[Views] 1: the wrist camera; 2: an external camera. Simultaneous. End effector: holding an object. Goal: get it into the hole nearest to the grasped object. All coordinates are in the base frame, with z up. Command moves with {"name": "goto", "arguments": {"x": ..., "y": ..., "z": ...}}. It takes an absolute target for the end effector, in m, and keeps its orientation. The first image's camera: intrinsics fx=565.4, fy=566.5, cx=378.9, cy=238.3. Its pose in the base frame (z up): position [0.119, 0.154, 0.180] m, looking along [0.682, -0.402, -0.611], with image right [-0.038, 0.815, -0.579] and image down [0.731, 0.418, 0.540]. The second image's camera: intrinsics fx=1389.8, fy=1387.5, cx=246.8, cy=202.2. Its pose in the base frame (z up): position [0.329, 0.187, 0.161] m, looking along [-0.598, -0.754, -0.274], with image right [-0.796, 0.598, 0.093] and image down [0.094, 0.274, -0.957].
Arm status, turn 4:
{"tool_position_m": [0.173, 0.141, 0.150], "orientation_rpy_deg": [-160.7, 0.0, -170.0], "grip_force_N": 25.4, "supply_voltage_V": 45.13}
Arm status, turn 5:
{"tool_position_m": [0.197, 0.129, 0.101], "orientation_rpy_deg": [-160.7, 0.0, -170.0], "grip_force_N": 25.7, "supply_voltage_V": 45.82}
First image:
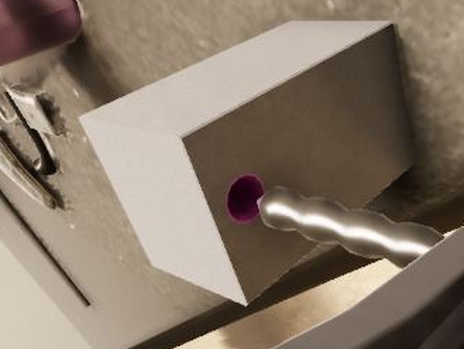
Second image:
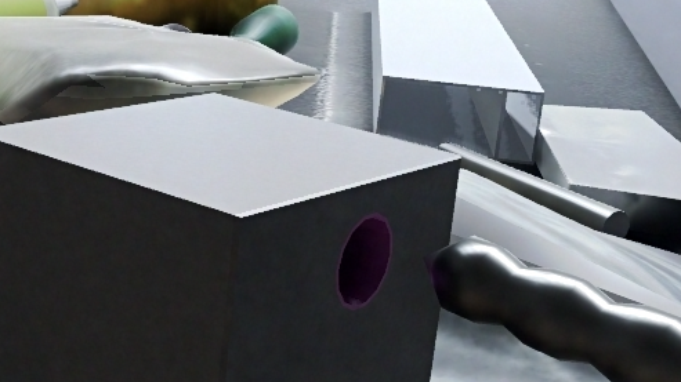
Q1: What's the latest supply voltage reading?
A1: 45.82 V
